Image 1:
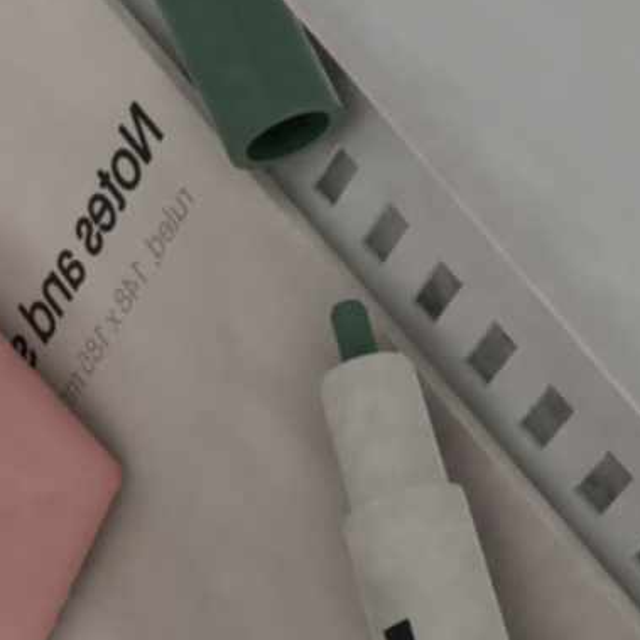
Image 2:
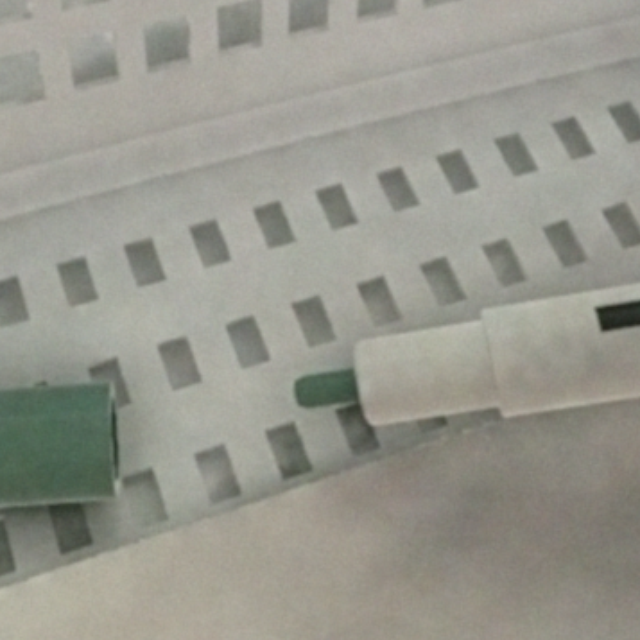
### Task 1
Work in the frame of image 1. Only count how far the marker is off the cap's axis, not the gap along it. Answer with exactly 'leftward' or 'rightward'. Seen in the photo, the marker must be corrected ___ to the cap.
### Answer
rightward
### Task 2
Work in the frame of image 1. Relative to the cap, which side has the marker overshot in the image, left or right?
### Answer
Left
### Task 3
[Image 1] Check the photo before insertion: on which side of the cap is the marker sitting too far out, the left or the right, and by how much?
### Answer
The left, 2 mm
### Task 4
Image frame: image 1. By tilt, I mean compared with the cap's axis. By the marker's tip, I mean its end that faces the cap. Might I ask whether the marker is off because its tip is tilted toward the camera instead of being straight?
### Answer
No
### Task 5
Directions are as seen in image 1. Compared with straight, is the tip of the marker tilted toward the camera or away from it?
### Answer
The tip is tilted 11° away from the camera.
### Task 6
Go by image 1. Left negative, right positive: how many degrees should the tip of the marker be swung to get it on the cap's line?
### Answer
-9°
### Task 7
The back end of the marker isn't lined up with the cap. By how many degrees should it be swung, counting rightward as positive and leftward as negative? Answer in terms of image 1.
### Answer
+9°
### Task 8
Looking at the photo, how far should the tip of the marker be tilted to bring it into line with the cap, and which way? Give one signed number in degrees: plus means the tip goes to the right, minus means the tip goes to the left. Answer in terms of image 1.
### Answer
-9°
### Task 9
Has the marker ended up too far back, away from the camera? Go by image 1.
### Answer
No
